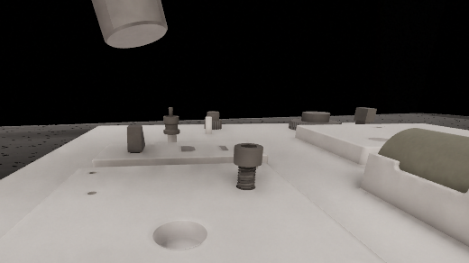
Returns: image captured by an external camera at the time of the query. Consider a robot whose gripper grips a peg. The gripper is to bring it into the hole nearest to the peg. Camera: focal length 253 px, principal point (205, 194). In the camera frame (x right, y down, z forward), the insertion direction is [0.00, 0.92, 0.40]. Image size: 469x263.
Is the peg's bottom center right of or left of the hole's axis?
Left

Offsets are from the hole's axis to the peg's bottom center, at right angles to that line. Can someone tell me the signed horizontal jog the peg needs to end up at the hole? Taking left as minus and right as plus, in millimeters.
+8 mm

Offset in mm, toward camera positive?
-7 mm

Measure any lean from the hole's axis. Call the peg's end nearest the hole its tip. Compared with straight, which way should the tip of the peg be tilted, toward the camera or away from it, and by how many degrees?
Away from the camera, 8°

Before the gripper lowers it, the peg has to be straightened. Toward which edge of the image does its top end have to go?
Right

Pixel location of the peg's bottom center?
(137, 37)

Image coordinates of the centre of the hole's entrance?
(180, 233)

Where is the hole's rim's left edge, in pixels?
(152, 235)

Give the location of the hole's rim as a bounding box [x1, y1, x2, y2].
[153, 219, 207, 248]

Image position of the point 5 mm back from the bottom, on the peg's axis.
(130, 14)

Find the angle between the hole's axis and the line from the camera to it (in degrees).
58

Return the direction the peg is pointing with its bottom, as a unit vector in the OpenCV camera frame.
[0.23, 0.93, 0.29]

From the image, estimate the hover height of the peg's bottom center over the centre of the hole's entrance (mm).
55

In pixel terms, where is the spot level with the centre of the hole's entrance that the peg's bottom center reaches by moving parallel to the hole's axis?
(153, 224)

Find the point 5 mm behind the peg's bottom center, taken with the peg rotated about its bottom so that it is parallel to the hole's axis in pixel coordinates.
(135, 13)
